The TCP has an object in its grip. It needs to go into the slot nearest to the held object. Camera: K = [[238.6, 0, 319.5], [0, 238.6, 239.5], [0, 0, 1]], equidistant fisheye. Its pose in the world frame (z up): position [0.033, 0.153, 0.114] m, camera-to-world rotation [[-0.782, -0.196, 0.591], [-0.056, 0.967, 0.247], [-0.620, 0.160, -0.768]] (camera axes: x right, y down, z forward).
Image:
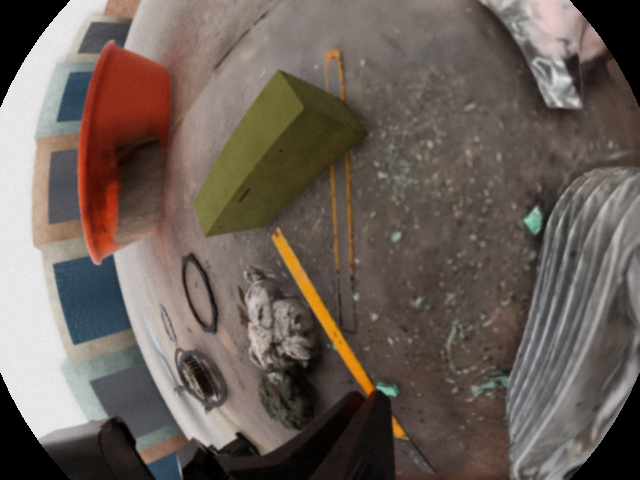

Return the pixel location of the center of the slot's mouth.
(244, 195)
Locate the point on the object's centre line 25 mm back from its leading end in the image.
(300, 276)
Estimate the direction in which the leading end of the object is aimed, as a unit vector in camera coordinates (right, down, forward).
[-0.51, -0.85, 0.16]
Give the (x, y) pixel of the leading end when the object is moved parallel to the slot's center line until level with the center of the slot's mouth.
(257, 189)
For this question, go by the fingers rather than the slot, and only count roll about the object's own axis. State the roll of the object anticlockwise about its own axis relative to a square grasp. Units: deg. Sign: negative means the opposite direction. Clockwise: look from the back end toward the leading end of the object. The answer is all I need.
9
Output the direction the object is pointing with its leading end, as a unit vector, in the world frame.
[0.66, -0.75, 0.06]
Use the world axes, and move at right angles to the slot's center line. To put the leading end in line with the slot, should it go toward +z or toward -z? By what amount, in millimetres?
5 mm +z
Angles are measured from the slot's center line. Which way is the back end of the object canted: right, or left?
It's canted right.
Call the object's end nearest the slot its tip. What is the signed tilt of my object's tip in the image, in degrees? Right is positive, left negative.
-5°
